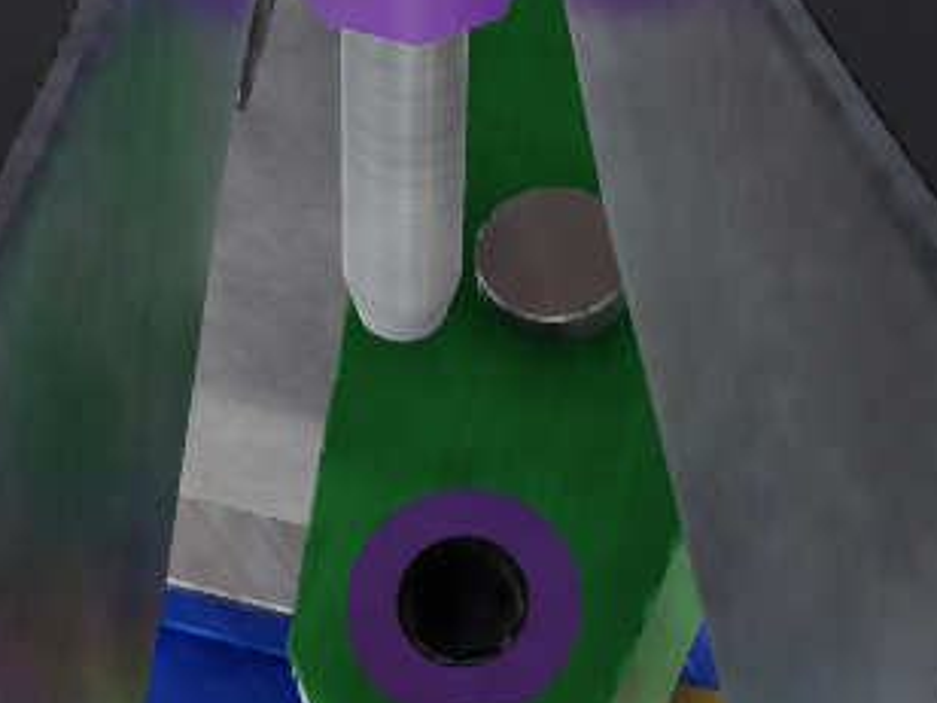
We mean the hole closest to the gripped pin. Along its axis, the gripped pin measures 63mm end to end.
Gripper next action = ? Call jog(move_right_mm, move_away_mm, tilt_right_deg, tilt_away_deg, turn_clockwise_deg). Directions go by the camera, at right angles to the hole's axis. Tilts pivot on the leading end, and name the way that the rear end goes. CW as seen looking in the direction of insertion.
jog(-0.7, -2.6, -10, -4, 0)
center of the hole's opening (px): [462, 600]
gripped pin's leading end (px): [401, 309]
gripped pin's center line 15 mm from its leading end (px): [403, 143]
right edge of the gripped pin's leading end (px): [448, 303]
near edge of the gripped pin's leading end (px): [411, 347]
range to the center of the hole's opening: 16.5 cm
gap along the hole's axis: 31 mm
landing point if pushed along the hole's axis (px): [464, 565]
